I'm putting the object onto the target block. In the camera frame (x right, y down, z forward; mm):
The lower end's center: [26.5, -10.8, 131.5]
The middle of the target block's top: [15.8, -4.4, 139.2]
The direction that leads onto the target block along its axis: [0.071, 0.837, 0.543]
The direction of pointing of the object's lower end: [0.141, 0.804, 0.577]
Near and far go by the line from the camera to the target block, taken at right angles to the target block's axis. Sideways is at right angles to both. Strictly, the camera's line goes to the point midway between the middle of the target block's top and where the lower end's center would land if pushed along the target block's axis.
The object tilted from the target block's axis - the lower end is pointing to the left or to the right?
right
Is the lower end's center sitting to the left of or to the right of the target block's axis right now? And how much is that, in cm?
right, 1.16 cm
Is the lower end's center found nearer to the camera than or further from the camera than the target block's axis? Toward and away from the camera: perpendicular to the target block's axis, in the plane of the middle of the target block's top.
nearer
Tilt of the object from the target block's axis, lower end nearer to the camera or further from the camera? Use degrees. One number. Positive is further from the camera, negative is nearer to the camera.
3
